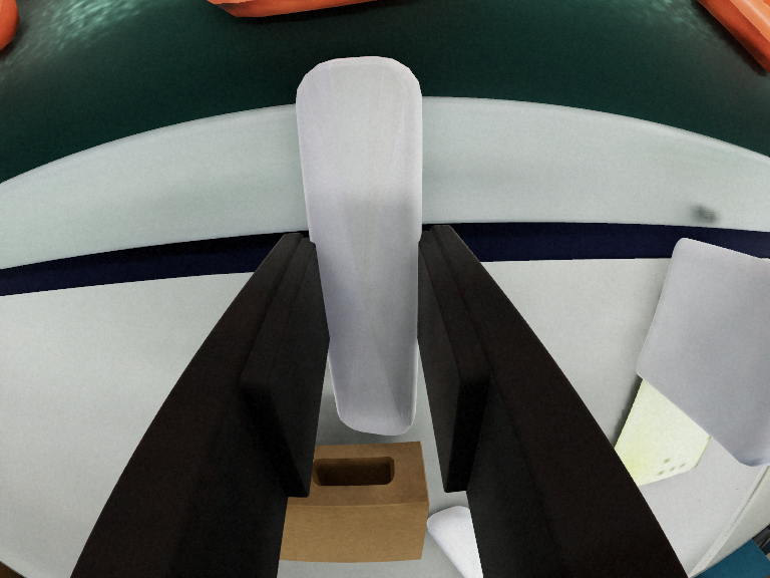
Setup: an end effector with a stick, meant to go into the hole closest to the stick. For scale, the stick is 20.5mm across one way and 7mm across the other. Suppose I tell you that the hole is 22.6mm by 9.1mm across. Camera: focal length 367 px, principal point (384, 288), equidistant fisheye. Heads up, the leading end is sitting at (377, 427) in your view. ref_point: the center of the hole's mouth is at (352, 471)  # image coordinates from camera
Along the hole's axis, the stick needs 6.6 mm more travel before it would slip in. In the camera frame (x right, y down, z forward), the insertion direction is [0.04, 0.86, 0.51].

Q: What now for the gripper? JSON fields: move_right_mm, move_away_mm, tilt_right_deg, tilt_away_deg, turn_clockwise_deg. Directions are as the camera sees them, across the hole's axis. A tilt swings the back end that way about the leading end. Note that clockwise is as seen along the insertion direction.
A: {"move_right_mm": -8.2, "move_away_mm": -9.4, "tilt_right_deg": 0, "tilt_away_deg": 1, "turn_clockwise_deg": -13}
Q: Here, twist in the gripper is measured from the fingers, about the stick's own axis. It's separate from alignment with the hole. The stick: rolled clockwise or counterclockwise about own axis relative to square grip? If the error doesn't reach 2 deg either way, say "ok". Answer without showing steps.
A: clockwise
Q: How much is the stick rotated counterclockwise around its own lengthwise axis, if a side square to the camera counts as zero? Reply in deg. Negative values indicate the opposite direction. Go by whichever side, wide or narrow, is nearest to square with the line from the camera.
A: -15.1
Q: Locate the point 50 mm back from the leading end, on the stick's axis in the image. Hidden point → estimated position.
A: (365, 265)
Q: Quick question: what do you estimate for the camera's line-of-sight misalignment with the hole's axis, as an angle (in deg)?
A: 31.6 deg
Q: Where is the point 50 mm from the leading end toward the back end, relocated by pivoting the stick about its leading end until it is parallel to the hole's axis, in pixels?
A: (364, 262)
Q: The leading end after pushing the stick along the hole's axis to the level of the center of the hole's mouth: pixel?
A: (378, 441)
